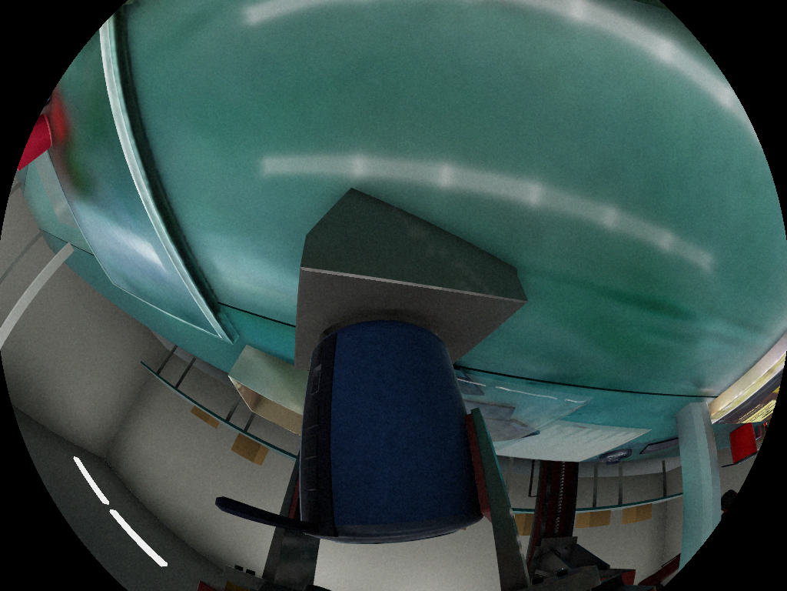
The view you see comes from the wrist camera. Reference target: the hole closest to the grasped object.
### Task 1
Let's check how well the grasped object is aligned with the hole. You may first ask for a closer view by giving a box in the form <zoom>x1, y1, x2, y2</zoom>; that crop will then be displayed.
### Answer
<zoom>150, 160, 550, 560</zoom>
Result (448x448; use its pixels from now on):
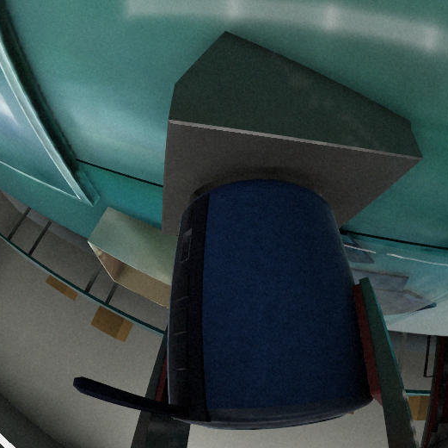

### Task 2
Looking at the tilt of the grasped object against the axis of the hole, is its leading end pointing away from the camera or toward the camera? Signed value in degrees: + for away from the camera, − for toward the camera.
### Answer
+12

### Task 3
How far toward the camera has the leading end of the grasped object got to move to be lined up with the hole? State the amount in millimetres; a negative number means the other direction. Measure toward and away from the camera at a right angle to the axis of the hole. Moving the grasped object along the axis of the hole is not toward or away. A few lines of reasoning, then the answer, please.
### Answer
Leading end at [257, 229], hole at [255, 208]
Gap along the axis ≈ 19.7 mm
Pushed straight in, it lands at [255, 193]
Its miss has a component of 15.3 px toward the camera
Scale that way ≈ 0.82 px/mm
Offset = 15.3 / 0.82 = 18.7 mm
=> -18.7
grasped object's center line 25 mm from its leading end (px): [261, 275]
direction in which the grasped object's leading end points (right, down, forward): [-0.09, -0.67, 0.74]
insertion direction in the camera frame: [-0.09, -0.81, 0.58]
